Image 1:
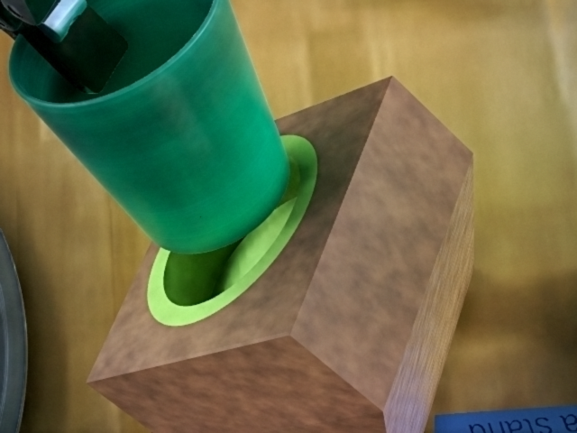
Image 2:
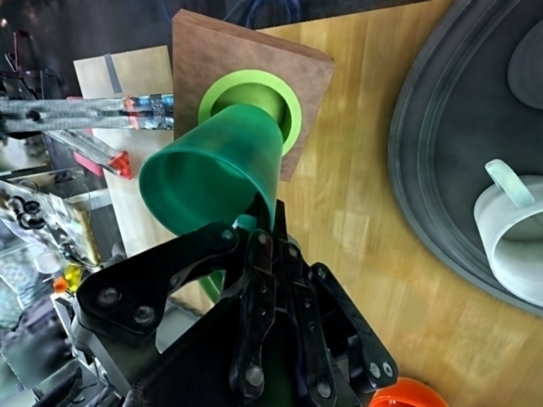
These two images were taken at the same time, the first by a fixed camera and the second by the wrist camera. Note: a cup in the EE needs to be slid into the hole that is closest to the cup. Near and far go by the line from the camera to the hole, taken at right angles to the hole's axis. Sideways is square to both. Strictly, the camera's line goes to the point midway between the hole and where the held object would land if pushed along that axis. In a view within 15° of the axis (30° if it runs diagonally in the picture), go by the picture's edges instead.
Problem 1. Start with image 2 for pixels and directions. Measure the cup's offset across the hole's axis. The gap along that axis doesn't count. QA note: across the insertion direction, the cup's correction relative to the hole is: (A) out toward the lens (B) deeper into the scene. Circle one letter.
A
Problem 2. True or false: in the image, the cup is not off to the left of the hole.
False
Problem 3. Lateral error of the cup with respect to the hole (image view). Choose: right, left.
Left
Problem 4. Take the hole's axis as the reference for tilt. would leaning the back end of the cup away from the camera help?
yes
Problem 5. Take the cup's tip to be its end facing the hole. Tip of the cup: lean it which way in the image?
Left
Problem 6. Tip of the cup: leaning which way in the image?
Right
